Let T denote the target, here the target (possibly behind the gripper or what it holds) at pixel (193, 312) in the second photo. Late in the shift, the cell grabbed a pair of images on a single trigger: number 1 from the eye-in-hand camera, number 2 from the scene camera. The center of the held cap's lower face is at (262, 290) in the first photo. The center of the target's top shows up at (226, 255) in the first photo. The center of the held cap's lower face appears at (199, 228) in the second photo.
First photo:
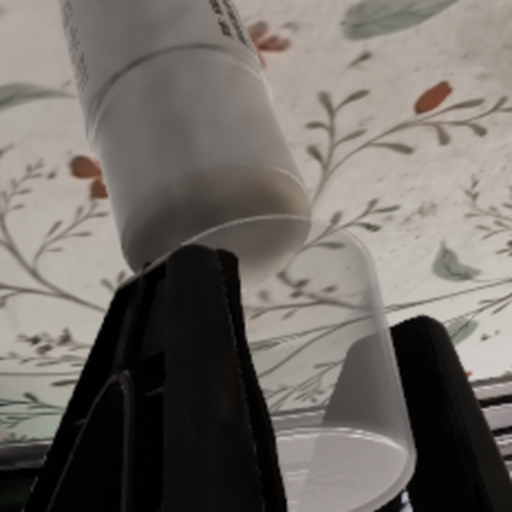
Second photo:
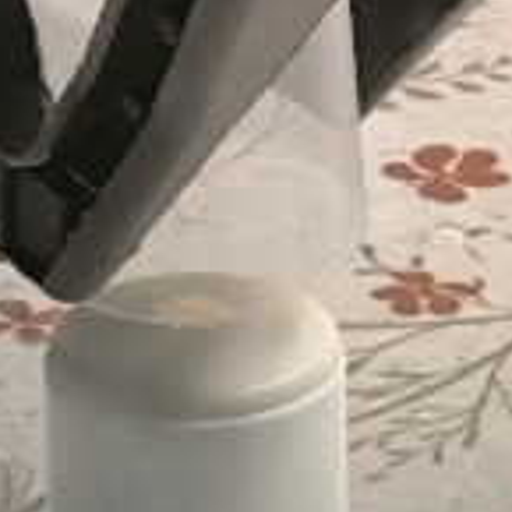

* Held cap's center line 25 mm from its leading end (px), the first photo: (293, 487)
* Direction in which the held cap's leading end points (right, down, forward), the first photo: [-0.08, -0.70, 0.71]
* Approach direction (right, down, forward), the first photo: [-0.23, -0.70, 0.68]
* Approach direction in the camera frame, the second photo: [0.00, 0.93, 0.36]
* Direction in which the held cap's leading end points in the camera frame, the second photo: [0.04, 0.87, 0.49]
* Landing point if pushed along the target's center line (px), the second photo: (200, 296)
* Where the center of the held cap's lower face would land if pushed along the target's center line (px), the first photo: (249, 250)

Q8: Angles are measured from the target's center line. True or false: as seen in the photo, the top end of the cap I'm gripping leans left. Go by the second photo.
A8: True

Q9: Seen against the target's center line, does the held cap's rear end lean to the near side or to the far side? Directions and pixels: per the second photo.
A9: Near side

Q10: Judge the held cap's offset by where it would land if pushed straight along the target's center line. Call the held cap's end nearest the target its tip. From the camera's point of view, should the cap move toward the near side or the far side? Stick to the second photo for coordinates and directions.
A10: Toward the near side.

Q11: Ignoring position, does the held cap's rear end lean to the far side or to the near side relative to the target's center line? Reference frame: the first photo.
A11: Near side

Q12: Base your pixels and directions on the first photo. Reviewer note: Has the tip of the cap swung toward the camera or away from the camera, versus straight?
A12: The tip has swung 3.2° away from the camera.
